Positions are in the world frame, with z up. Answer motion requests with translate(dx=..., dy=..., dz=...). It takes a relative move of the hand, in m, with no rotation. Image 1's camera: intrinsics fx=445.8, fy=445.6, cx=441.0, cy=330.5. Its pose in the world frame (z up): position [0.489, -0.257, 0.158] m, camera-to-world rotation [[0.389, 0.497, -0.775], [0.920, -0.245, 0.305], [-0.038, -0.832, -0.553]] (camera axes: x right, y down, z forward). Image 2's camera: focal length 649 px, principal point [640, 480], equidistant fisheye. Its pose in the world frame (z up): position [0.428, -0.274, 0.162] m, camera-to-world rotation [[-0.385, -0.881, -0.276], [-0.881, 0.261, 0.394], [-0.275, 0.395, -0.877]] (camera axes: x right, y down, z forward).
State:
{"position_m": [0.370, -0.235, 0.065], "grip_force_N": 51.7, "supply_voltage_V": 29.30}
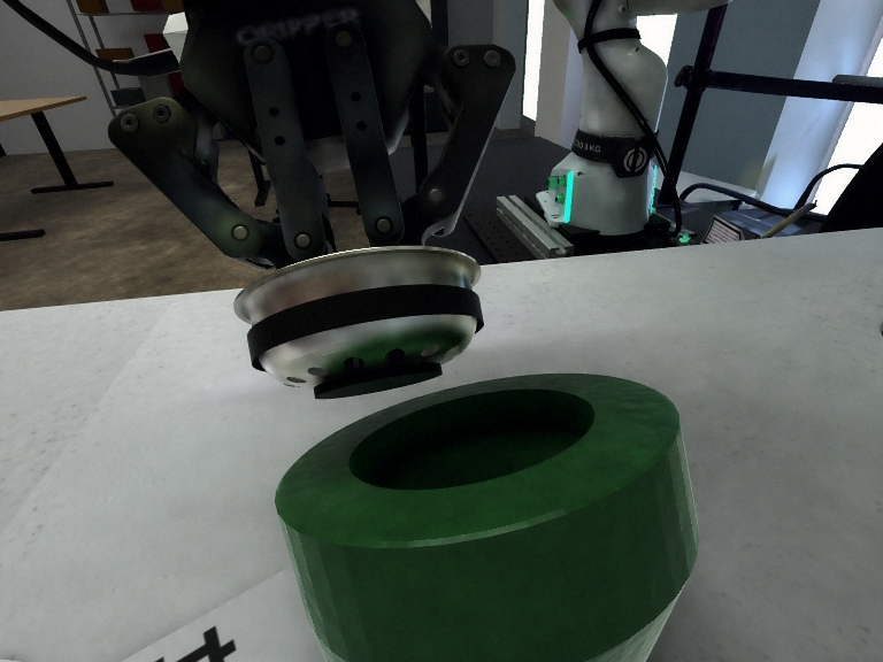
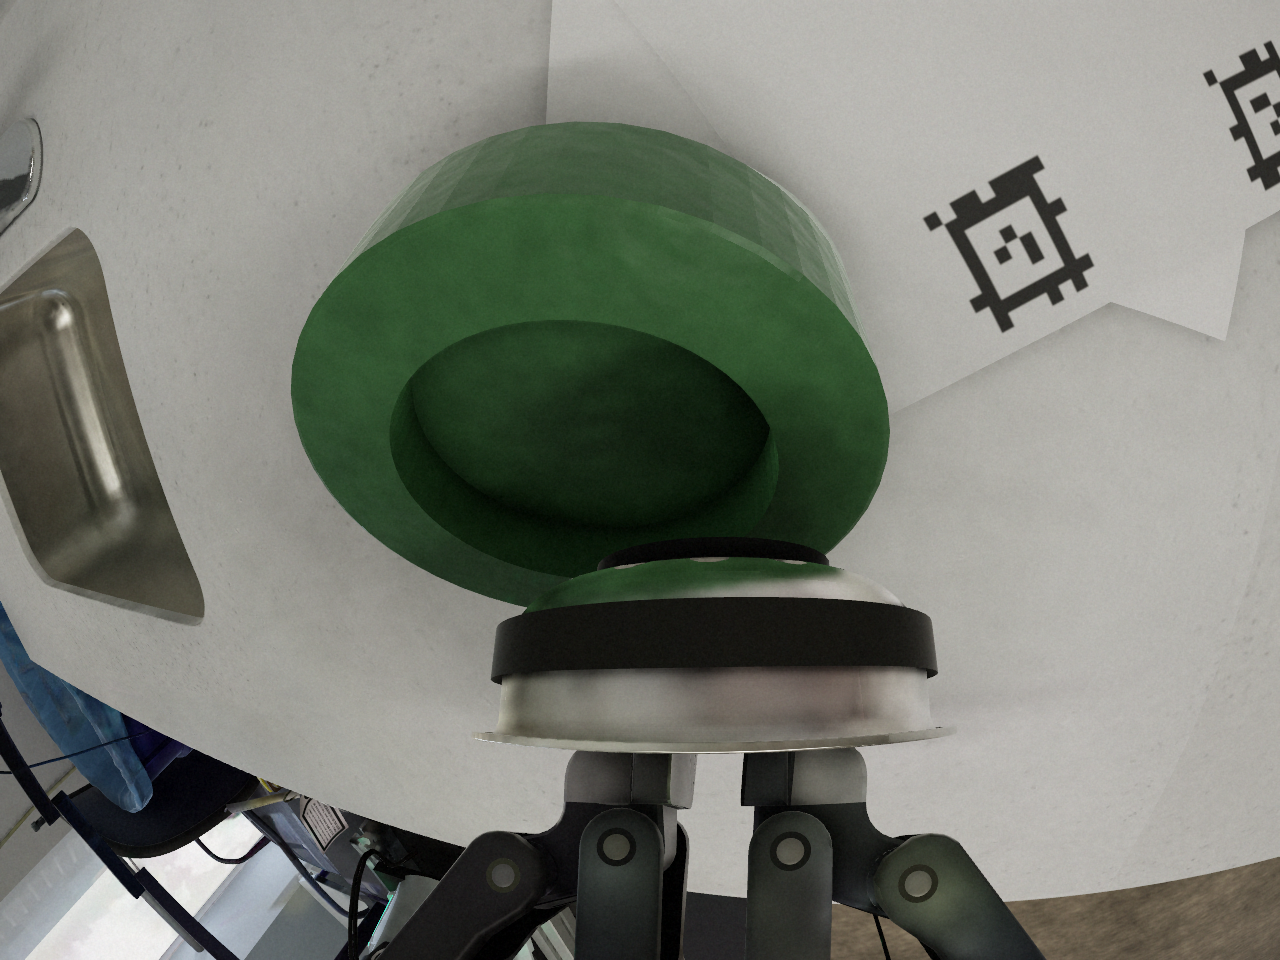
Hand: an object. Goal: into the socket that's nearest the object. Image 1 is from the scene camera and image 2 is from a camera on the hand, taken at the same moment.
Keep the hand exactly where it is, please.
translate(dx=0.000, dy=0.000, dz=0.000)

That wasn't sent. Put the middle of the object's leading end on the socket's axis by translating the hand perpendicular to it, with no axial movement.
translate(dx=0.013, dy=0.022, dz=0.007)
